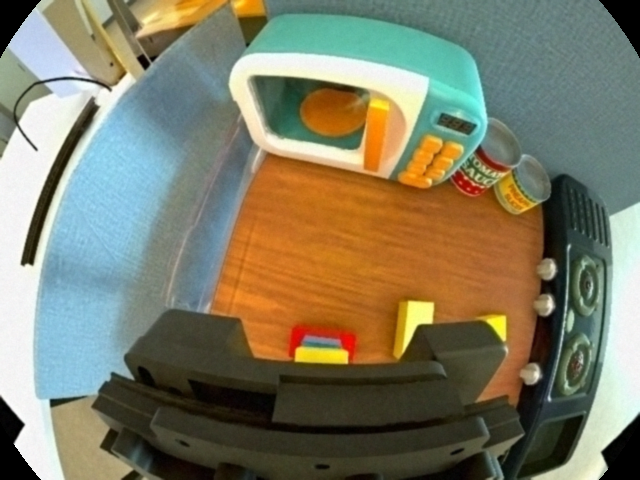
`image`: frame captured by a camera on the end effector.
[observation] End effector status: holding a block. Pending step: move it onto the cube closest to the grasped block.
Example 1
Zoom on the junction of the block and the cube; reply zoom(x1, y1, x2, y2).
zoom(290, 300, 390, 400)
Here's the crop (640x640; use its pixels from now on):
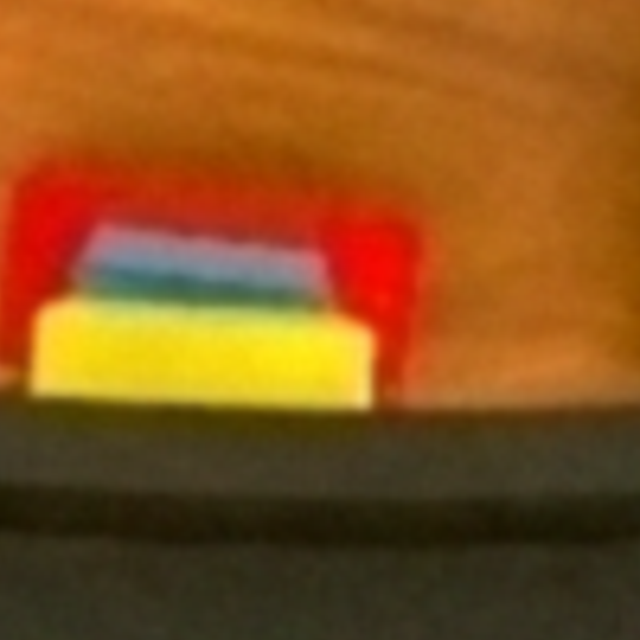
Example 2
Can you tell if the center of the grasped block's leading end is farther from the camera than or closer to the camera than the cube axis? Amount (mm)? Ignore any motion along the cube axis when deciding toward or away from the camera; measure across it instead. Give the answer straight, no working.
farther, 1.7 mm
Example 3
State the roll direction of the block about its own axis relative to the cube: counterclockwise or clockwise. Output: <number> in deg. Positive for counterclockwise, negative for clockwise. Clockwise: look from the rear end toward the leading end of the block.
4.2
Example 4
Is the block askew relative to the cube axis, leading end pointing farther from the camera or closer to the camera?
farther
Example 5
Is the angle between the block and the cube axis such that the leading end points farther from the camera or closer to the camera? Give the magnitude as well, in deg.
farther, 9.7°
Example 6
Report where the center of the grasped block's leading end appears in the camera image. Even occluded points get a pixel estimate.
(193, 438)
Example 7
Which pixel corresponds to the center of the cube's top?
(187, 401)
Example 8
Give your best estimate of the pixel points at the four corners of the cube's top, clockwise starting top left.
(72, 259), (337, 294), (299, 535), (39, 501)
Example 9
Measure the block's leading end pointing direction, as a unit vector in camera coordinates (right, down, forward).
[-0.01, 0.38, 0.92]
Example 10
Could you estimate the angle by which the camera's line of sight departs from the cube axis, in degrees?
15.0°
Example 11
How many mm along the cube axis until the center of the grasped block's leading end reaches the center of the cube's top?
Hard to tell when looking along the axis: about 3 to 23 mm. A look from the side would help.
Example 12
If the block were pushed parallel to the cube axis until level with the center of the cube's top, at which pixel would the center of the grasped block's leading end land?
(194, 417)
